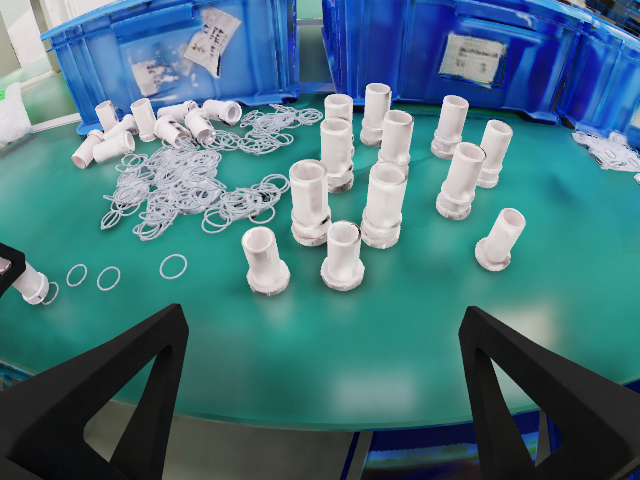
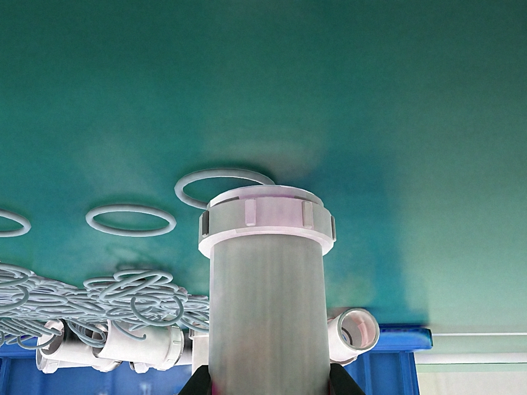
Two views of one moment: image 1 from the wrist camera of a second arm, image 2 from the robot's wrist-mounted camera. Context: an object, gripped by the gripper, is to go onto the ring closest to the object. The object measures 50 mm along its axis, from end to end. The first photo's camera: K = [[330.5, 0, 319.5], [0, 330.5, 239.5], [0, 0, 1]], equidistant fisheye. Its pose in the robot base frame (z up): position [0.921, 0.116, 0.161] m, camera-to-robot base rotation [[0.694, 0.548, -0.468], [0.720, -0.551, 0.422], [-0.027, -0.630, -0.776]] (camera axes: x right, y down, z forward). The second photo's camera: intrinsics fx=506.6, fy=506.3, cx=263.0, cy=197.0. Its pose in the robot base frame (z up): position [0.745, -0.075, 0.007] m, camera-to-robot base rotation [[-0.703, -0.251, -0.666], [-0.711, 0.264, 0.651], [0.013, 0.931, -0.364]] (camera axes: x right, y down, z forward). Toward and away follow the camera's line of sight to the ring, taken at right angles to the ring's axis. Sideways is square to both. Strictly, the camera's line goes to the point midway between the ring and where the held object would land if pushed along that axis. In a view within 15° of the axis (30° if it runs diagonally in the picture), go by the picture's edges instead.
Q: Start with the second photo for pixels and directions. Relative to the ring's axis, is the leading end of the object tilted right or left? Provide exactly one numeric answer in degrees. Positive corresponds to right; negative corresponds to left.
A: -0.6
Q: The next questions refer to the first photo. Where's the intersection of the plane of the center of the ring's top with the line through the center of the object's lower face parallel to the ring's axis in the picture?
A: (41, 294)
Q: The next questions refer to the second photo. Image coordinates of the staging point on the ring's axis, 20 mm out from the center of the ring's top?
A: (224, 278)
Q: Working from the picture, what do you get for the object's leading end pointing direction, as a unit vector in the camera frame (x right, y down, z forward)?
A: [-0.02, -0.93, 0.37]
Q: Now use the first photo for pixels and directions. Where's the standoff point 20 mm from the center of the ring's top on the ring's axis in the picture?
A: (35, 280)
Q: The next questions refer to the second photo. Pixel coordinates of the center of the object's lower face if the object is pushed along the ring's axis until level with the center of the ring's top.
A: (264, 190)
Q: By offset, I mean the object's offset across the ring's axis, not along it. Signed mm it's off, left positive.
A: -9 mm
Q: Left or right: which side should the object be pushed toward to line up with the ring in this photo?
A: left
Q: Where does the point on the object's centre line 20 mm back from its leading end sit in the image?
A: (267, 293)
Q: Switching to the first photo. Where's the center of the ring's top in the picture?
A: (48, 292)
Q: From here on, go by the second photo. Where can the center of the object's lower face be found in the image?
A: (265, 206)
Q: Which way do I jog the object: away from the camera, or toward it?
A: away
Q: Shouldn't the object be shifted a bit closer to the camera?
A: No
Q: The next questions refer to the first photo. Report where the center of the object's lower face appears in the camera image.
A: (39, 291)
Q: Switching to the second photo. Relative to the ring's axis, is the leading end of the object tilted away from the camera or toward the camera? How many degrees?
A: 0.6° away
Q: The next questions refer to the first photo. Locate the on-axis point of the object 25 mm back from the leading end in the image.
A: (22, 276)
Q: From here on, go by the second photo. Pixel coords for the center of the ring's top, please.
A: (226, 194)
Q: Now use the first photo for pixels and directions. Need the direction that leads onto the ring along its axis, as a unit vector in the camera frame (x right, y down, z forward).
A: [0.03, 0.63, 0.78]
